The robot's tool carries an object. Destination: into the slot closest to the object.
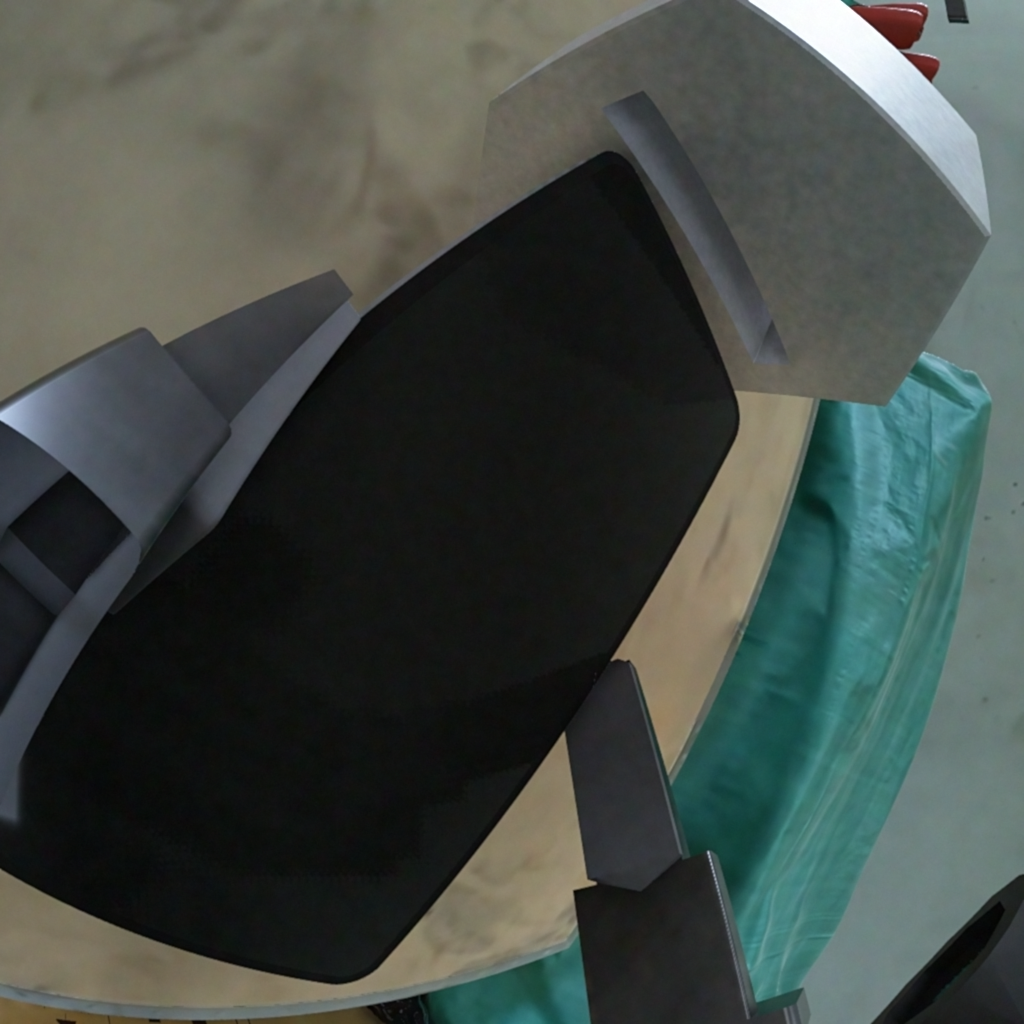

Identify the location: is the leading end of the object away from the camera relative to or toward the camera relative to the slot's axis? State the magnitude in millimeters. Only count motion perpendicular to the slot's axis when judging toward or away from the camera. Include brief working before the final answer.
Leading end at [678, 295], slot at [714, 246]
Gap along the axis ≈ 9.0 mm
Pushed straight in, it lands at [691, 272]
Its miss has a component of 34.0 px away from the camera
Scale that way ≈ 2.78 px/mm
Offset = 34.0 / 2.78 = 12.2 mm
Answer: 12.2 mm away
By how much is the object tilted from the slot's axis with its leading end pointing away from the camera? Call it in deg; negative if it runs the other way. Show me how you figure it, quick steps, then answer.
If it were straight, the object would be seen about 50° from end-on
It's seen about 38° from end-on
Its back end leans 50 - 38 = 12° toward the camera, so its leading end points away from the camera
Answer: 12
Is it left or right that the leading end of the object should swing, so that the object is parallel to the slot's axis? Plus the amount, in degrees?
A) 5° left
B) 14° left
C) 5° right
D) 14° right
A
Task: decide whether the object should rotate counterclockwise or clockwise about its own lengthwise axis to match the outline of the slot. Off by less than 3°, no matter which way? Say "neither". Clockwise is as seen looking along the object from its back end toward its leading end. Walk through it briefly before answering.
Across its leading end, its midline runs from [610, 162] to [726, 410]
Matched to the slot, that would run from [613, 161] to [723, 410]
So it's rolled about 1° counterclockwise
Answer: neither
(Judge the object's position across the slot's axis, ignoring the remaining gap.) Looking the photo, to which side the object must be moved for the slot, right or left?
Right
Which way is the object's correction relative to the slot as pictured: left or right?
Right
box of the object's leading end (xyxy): [594, 155, 741, 411]
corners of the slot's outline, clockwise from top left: [600, 108], [644, 89], [791, 365], [753, 363]
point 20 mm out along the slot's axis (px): [684, 302]
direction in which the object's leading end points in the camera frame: [0.57, -0.73, 0.38]
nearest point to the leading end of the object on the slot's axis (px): [702, 270]
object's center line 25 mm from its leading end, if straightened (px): [636, 371]
